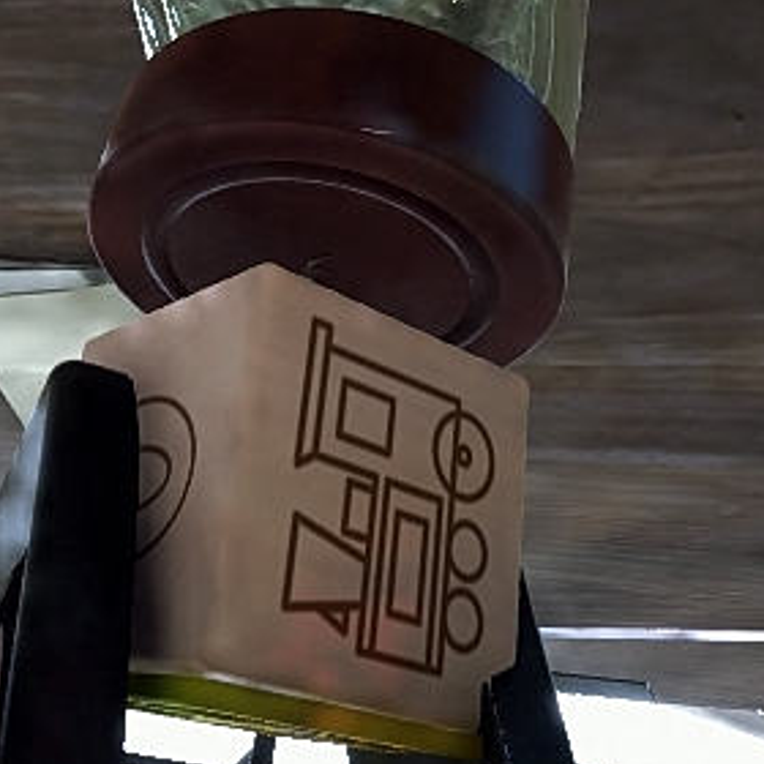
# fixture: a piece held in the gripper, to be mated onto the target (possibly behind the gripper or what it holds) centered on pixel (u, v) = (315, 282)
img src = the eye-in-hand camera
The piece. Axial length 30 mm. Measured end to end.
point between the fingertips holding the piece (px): (234, 486)
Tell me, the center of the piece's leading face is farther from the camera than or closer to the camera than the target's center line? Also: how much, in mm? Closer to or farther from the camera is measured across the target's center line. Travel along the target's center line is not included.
2.7 mm closer
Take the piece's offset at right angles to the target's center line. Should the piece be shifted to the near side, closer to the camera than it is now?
No
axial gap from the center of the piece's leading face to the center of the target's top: 9.5 mm
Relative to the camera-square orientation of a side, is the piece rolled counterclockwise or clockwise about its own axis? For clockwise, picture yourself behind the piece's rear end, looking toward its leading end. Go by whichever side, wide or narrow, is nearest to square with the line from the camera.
clockwise
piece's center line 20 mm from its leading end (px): (263, 592)
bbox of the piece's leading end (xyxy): [77, 255, 542, 428]
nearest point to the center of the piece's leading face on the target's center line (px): (295, 371)
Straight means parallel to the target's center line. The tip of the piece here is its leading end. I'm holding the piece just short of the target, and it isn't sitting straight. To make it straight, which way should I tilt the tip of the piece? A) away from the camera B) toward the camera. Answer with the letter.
A
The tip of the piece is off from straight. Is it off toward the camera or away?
toward
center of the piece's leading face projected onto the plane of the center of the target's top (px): (318, 266)
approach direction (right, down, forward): [0.23, -0.81, 0.55]
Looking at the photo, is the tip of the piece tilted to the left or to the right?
To the left.
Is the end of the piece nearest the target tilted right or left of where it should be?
left
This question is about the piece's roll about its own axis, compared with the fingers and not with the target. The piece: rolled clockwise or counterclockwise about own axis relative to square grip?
clockwise
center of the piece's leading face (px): (297, 357)
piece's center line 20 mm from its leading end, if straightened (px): (247, 579)
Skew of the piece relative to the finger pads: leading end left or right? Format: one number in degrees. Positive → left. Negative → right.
0
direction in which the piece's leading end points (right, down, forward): [0.16, -0.89, 0.42]
